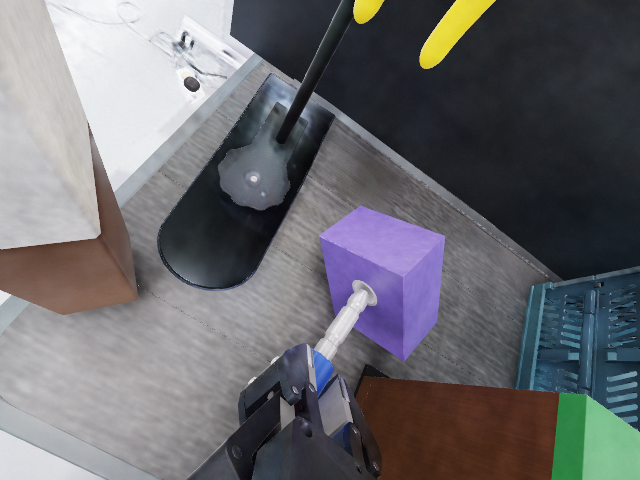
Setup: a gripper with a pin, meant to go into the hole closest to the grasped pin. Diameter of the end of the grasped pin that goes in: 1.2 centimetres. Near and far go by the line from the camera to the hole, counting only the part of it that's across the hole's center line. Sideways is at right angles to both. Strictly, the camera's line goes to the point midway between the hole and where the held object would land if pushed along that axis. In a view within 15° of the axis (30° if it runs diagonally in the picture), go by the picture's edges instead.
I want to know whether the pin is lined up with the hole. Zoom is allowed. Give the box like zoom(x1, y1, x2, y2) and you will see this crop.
zoom(290, 260, 390, 360)
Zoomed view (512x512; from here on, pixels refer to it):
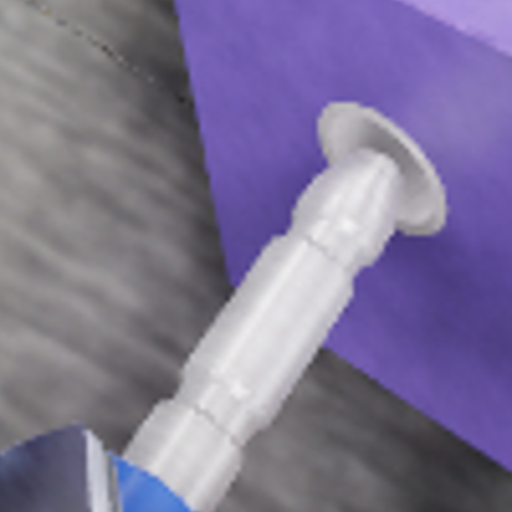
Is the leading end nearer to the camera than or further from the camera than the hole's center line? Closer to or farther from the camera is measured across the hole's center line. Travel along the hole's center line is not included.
nearer
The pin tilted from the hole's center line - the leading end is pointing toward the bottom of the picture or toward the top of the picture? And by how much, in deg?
up, 11 degrees
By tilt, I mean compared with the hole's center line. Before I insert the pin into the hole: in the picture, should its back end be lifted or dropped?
Lifted
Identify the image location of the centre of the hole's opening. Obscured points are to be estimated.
(380, 169)
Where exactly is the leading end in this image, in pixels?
(379, 166)
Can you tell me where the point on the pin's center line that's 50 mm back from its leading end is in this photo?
(170, 478)
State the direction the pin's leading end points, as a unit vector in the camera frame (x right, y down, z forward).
[0.55, -0.63, 0.54]
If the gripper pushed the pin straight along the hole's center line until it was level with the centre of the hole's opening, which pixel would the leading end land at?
(390, 156)
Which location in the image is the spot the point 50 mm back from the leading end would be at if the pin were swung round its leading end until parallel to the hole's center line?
(106, 420)
